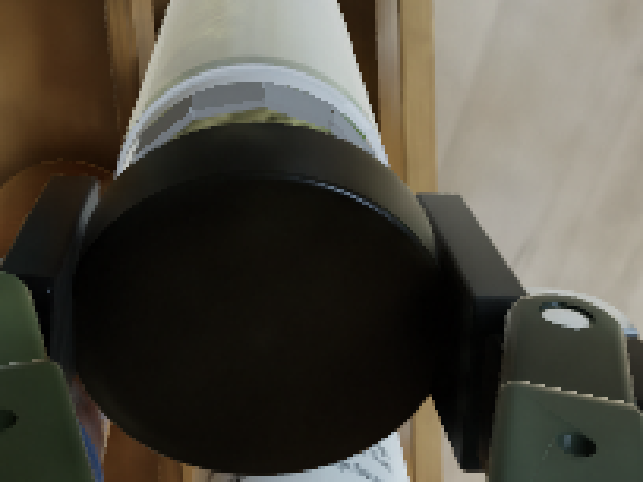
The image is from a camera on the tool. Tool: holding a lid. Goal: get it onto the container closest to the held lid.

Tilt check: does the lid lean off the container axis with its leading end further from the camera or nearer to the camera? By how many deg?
8° nearer
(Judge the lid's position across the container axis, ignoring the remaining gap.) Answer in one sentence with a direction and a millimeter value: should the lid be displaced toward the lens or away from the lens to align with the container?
It should be displaced 2.2 mm away from the lens.
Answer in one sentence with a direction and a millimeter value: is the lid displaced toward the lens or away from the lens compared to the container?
It is displaced 2.2 mm toward the lens.
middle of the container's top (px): x=252, y=229
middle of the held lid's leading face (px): x=257, y=274
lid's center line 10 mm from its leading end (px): x=257, y=324
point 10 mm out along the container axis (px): x=252, y=263
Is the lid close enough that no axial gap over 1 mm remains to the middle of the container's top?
no
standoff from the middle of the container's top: 16.5 mm
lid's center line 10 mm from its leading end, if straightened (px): x=258, y=316
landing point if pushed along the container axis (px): x=256, y=217
